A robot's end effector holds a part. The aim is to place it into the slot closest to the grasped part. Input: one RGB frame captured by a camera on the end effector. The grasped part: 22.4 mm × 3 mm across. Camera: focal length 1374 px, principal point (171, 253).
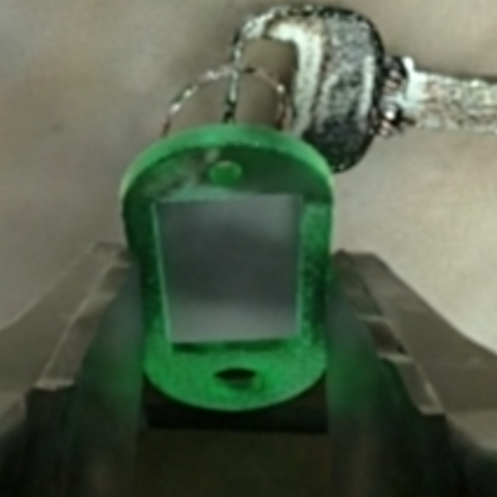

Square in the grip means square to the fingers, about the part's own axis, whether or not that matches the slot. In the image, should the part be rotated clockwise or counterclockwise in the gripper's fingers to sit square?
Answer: clockwise
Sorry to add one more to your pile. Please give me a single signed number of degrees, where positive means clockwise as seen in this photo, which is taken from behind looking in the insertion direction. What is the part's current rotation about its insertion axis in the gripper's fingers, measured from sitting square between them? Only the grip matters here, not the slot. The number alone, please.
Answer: -3
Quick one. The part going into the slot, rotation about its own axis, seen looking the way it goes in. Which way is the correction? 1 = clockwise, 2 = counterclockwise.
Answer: 1
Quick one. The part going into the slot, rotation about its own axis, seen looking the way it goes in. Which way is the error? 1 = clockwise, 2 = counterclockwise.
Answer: 2
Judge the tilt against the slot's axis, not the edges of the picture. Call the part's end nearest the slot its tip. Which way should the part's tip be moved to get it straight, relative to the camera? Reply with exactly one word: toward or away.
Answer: toward
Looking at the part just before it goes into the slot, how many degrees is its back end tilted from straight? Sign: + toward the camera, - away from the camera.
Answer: +4°
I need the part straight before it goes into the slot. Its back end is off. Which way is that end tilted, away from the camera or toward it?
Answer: Toward the camera.
